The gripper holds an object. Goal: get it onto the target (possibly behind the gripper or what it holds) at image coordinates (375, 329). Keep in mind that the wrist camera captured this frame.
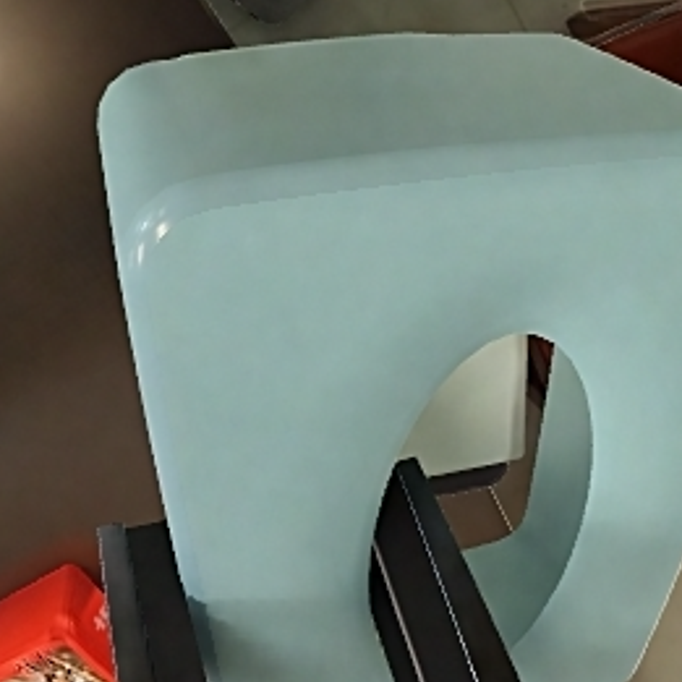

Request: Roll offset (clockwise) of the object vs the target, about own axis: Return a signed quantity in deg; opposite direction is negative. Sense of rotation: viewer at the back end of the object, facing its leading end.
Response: 0.9

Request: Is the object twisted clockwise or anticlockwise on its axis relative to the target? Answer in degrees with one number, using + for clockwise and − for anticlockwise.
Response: 0.9

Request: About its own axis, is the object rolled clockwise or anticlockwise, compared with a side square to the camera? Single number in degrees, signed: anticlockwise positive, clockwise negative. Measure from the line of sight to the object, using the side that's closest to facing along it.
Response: -26.4

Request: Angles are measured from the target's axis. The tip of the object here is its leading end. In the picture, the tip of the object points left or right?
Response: left

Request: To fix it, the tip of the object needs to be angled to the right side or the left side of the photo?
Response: It needs to be angled to the right side.

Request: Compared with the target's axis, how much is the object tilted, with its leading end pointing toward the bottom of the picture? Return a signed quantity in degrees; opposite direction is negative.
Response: -9.5

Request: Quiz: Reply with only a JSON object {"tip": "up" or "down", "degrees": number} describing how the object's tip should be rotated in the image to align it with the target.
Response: {"tip": "down", "degrees": 9.5}

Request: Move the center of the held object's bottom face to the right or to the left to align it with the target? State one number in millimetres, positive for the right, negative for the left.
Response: 5.8

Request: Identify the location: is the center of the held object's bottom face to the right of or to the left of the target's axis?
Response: Left

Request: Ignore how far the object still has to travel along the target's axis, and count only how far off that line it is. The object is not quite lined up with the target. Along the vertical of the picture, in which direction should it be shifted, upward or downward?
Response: Upward
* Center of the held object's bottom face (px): (370, 366)
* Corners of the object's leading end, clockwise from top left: (89, 70), (589, 32), (526, 536), (191, 616)
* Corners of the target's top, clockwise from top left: (180, 165), (525, 128), (525, 460), (233, 511)
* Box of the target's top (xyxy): [180, 128, 525, 511]
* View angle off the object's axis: 37.5°
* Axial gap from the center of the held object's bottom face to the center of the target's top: 19.4 mm
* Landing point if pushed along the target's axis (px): (354, 340)
